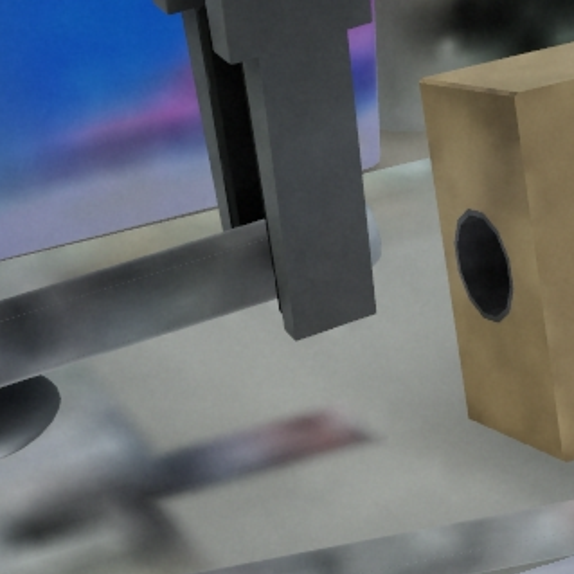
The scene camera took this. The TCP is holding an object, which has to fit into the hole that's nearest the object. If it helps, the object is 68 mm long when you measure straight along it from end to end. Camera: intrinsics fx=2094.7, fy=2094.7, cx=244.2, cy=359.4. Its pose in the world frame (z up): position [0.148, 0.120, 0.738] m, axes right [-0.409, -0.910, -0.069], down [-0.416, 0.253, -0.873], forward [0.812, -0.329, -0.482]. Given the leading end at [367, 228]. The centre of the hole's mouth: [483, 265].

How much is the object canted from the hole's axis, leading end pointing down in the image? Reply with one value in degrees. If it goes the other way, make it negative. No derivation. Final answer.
-3
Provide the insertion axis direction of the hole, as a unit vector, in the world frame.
[0.00, -1.00, 0.00]
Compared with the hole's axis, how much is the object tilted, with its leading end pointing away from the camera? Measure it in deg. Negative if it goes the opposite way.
-3
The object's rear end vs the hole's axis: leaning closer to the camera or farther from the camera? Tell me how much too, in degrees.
farther, 3°
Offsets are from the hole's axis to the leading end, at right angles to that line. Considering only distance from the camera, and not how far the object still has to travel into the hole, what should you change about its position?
Move it farther from the camera
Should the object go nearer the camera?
No
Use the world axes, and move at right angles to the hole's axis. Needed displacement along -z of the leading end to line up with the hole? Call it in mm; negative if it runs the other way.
9.9
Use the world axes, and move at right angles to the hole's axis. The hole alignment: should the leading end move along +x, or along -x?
-x
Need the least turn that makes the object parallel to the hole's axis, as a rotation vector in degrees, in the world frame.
[4, 0, 1]
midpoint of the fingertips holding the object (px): [301, 288]
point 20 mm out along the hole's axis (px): [369, 297]
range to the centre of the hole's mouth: 33.0 cm
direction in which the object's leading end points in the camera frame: [0.91, -0.30, 0.28]
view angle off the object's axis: 69°
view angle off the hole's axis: 64°
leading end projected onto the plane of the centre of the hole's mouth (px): [472, 201]
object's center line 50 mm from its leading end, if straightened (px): [59, 309]
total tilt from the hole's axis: 4°
